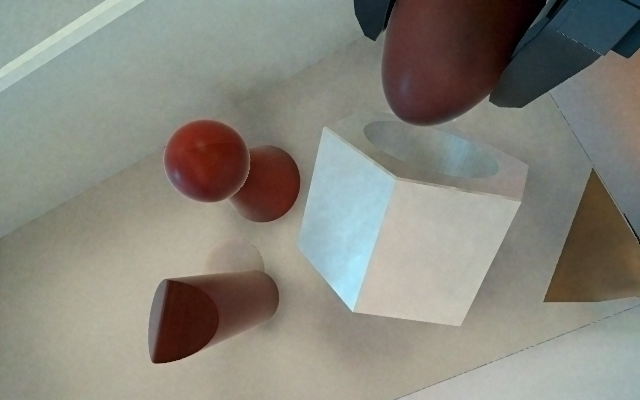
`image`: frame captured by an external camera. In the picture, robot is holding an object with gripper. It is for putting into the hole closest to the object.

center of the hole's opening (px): [430, 146]
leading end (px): [405, 122]
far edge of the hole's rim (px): [433, 128]
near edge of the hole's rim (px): [424, 169]
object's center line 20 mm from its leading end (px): [438, 61]
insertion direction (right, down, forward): [-0.21, 0.86, 0.46]
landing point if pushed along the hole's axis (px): [398, 143]

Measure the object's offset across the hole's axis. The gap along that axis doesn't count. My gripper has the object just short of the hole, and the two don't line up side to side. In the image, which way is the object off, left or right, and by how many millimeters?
Left, 9.7 mm

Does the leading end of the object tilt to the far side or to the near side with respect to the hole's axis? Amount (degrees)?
near side, 16.0°

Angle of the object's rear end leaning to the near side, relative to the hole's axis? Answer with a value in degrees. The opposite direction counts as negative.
-16.0

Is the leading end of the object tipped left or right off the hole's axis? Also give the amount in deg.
left, 11.3°

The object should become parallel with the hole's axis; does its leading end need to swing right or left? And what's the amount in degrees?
right, 11.3°

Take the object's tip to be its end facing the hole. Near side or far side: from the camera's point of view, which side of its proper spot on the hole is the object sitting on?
Near side
